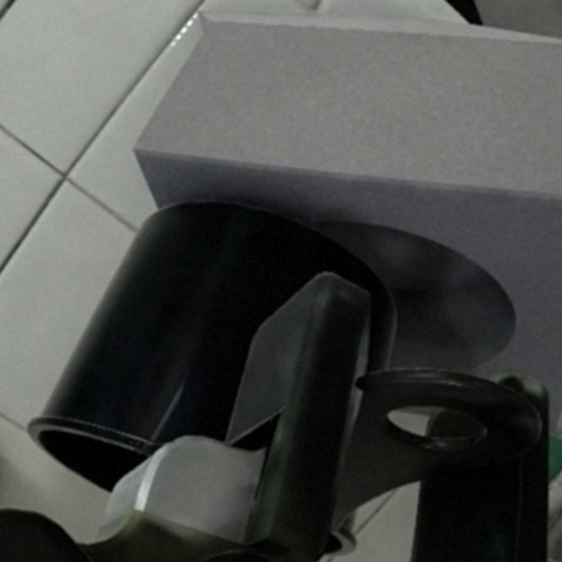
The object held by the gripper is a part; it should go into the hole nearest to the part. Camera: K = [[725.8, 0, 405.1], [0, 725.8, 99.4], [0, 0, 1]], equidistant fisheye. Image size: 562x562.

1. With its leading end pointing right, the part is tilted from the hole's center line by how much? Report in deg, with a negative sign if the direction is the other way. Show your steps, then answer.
Leading end at (265, 282)
30 mm back along its center line: (228, 384)
If it were straight, that would be at (229, 383)
The difference has a component of 1.5 px left
At about 4.21 px/mm, that's 1.5 / 4.21 = 0.4 mm
Its rear end leans asin(0.4 / 30) = 1° that way, so its leading end points right
Answer: +1

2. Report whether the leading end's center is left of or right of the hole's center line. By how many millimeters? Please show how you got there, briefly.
Leading end at (265, 282), hole at (375, 310)
Gap along the axis ≈ 3.7 mm
Pushed straight in, it lands at (269, 271)
Its miss has a component of 112.7 px left
Scale that way ≈ 3.81 px/mm
Offset = 112.7 / 3.81 = 29.6 mm
Answer: Left, 29.6 mm

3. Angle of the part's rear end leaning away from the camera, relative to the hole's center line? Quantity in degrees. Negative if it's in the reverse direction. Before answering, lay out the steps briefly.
If it were straight, the part would be seen about 60° from end-on
It's seen about 62° from end-on
Its rear end leans 62 - 60 = 2° farther from the camera, so its leading end points closer to the camera
Answer: +2

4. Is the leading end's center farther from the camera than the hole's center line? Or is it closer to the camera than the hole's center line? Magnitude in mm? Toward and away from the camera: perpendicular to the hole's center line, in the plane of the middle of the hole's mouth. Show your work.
Leading end at (265, 282), hole at (375, 310)
Gap along the axis ≈ 3.7 mm
Pushed straight in, it lands at (269, 271)
Its miss has a component of 6.4 px closer to the camera
Scale that way ≈ 1.94 px/mm
Offset = 6.4 / 1.94 = 3.3 mm
Answer: Closer, 3.3 mm

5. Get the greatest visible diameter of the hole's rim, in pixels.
280 px

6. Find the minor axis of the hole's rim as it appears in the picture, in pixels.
144 px

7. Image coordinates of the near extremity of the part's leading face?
(277, 208)

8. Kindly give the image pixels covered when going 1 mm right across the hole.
3.8
